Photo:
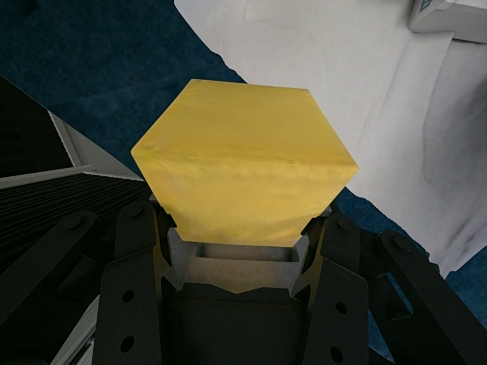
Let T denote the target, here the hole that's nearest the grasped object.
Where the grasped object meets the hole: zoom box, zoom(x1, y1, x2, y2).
zoom(100, 105, 360, 365)
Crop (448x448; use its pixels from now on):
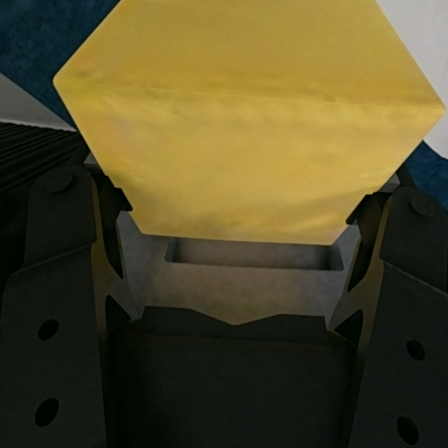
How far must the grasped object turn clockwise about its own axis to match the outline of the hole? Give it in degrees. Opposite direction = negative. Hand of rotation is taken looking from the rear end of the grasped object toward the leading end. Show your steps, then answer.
Across its leading end, its midline runs from (164, 157) to (319, 169)
Matched to the hole, that would run from (164, 158) to (319, 169)
So it's rolled about 0°
=> 0
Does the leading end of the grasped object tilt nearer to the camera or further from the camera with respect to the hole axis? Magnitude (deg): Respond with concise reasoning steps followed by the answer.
Leading end at (242, 163)
50 mm back along its center line: (251, 72)
If it were straight, that would be at (251, 60)
The difference has a component of 9.8 px nearer to the camera
At about 1.44 px/mm, that's 9.8 / 1.44 = 6.8 mm
Its rear end leans asin(6.8 / 50) = 8° that way, so its leading end points further from the camera
=> Further, 8°
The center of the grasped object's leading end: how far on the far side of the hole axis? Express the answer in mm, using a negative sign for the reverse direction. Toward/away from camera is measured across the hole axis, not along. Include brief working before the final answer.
Leading end at (242, 163), hole at (255, 193)
Gap along the axis ≈ 26.1 mm
Pushed straight in, it lands at (239, 198)
Its miss has a component of 6.8 px nearer to the camera
Scale that way ≈ 1.59 px/mm
Offset = 6.8 / 1.59 = 4.3 mm
=> -4.3
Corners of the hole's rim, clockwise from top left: (195, 139), (316, 148), (345, 273), (163, 262)
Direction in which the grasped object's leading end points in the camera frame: [-0.07, 0.66, 0.75]
